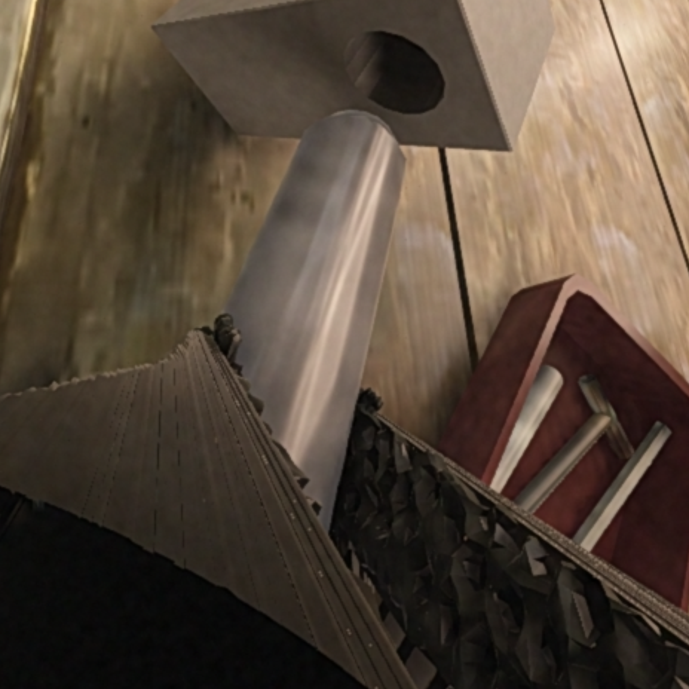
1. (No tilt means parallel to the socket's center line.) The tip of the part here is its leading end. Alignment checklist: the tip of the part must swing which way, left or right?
right
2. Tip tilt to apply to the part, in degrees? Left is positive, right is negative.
-9°
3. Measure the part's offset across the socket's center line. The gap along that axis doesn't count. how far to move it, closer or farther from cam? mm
closer, 8.6 mm
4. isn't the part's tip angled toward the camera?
no
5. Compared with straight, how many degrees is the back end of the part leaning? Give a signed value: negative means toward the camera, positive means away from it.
-13°
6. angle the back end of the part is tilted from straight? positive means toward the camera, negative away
+13°
